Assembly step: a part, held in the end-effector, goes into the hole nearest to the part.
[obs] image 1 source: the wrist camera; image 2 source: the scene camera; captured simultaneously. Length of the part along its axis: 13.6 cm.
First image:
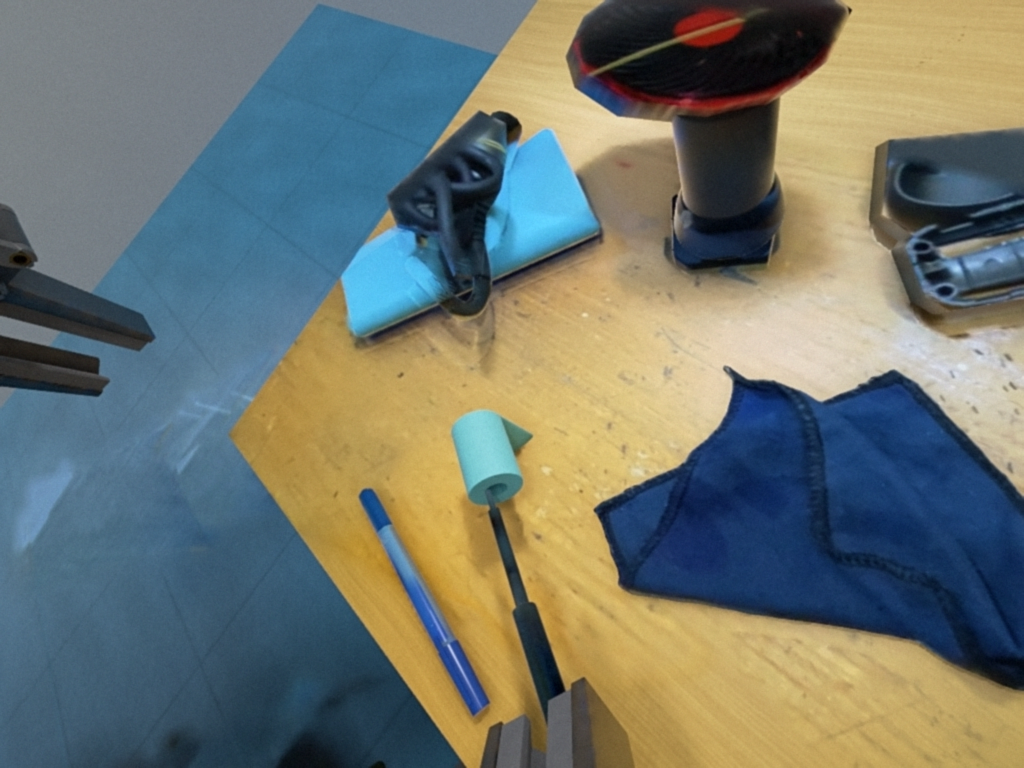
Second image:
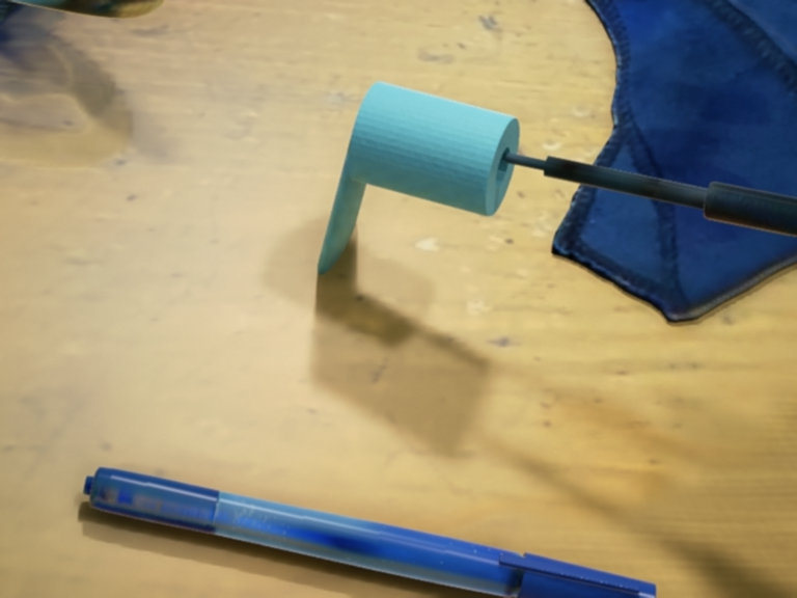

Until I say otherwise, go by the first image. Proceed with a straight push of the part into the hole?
Not yet. Swing the part's rear end 3° away from the camera, pivoting on its leading end. Shift the part 3 mm right and 4 mm away from the camera. Then guide it straight in.
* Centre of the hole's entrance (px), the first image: (496, 489)
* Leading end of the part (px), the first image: (487, 490)
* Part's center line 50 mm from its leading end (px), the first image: (529, 618)
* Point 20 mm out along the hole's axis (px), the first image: (510, 535)
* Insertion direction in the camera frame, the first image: [-0.29, -0.70, 0.65]
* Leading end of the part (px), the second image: (507, 157)
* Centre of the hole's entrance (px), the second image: (502, 167)
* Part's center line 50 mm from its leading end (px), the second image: (725, 201)
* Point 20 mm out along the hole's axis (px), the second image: (587, 189)
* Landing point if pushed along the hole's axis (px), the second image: (500, 156)
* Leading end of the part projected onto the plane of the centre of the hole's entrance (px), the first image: (486, 487)
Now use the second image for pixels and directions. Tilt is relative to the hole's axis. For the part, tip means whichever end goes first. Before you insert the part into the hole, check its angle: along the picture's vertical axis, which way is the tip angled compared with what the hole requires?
Down
